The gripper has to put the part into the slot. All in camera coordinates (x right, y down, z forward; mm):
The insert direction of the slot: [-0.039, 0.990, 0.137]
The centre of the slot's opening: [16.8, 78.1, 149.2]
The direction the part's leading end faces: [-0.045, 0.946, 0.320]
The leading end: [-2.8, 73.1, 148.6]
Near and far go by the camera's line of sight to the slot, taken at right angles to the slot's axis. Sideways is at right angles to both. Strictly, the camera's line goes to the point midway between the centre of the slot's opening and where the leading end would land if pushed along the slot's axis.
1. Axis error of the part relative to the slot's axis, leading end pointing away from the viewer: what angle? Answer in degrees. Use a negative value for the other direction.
11
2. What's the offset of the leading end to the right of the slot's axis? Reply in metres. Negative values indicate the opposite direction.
-0.0197
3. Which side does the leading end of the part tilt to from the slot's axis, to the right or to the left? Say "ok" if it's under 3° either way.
ok
